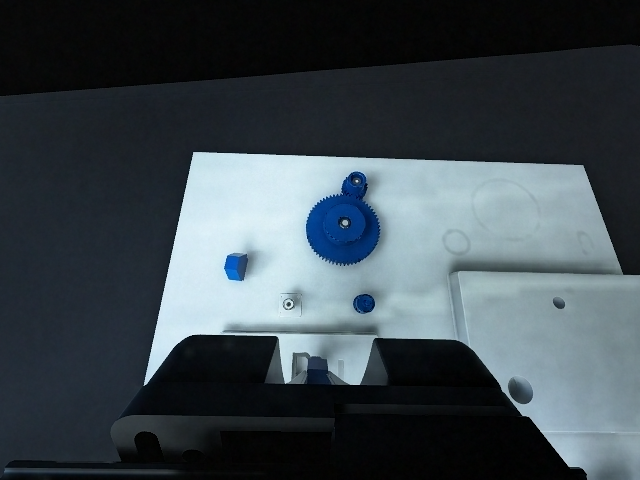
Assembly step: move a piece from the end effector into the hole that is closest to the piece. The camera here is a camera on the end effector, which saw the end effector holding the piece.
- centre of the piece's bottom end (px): [316, 369]
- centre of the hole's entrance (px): [302, 370]
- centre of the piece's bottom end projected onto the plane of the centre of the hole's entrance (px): [316, 366]
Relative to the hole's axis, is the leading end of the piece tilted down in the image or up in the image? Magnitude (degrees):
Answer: up, 10°
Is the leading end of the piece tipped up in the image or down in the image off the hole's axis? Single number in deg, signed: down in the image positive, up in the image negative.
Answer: -10
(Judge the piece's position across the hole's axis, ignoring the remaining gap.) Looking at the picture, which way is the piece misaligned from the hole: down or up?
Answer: Up
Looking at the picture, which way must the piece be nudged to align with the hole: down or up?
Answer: Down
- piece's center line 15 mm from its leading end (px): [316, 379]
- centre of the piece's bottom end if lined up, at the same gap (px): [301, 373]
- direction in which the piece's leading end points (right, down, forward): [-0.02, 0.12, 0.99]
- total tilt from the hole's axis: 10°
